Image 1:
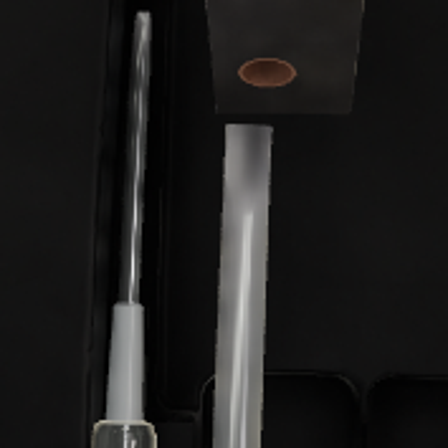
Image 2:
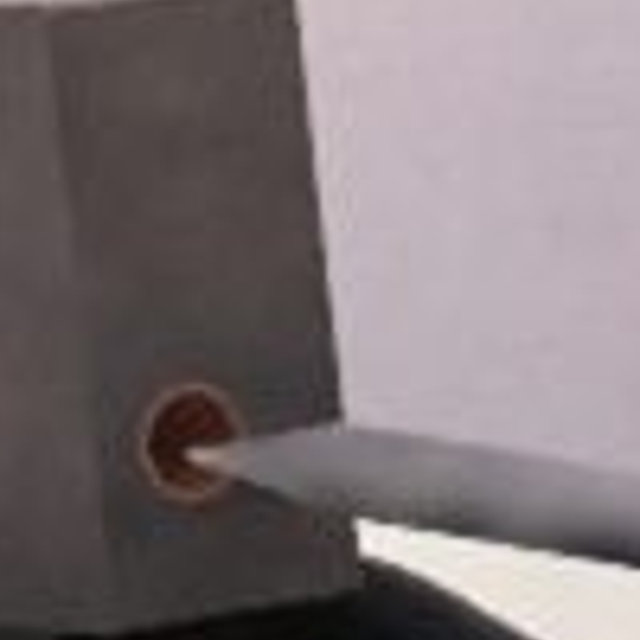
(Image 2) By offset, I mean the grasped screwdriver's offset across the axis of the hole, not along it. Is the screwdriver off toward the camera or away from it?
toward

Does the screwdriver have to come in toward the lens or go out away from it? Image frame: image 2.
out

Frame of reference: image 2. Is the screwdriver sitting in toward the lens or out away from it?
in

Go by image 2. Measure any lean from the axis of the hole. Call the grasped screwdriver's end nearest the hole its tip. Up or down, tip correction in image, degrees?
Down 3°

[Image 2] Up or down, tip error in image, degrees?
Up 3°

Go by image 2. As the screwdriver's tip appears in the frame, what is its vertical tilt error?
Tip tilted up
